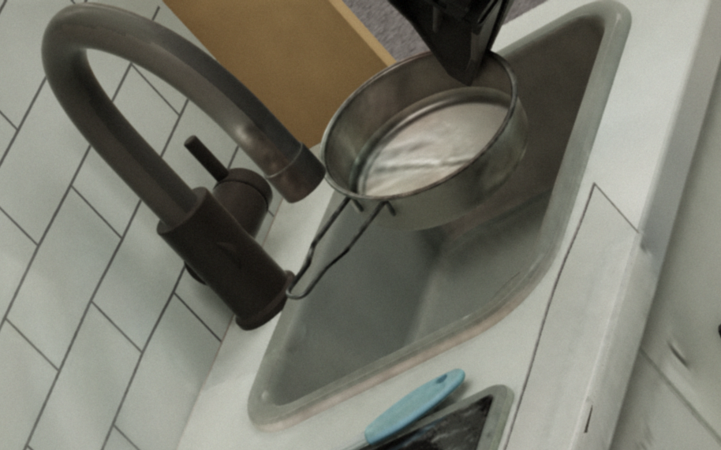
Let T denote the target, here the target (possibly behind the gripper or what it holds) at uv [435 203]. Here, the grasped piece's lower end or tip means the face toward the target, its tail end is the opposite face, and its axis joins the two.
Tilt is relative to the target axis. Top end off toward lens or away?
toward

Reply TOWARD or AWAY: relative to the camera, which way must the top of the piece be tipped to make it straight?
AWAY

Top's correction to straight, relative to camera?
16° away from the camera.

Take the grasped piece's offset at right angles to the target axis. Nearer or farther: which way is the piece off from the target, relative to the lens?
Nearer

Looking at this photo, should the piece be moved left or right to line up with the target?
It should be moved left.

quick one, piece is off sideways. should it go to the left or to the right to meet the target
to the left

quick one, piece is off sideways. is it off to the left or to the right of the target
to the right

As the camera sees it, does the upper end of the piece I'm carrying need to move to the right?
No
